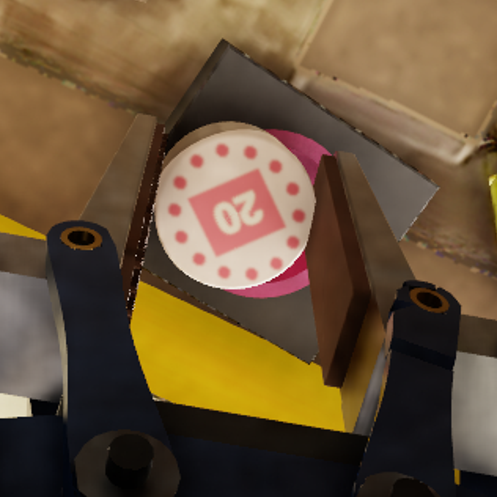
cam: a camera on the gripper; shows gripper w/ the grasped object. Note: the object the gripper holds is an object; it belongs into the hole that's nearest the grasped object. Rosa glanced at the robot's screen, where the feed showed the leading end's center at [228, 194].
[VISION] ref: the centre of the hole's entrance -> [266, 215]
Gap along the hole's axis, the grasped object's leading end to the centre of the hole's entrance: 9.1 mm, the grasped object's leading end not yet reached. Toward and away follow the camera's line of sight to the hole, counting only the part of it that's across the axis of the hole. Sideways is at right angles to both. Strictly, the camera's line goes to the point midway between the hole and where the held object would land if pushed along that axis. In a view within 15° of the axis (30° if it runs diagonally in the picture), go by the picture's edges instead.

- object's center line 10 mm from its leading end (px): [233, 206]
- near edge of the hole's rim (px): [237, 152]
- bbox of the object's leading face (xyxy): [154, 121, 300, 265]
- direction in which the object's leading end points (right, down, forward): [-0.11, -0.16, 0.98]
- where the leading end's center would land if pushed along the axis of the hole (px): [223, 183]
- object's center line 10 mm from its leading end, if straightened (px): [233, 208]
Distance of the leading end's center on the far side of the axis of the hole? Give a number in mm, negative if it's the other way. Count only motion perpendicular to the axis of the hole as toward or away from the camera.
-12.6
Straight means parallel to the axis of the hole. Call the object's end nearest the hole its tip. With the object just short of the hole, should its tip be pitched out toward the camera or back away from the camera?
Out toward the camera
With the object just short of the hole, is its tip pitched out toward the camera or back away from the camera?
Back away from the camera
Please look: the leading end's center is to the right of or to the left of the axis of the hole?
left
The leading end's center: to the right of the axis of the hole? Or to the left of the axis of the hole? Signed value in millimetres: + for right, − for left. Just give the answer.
-6.3
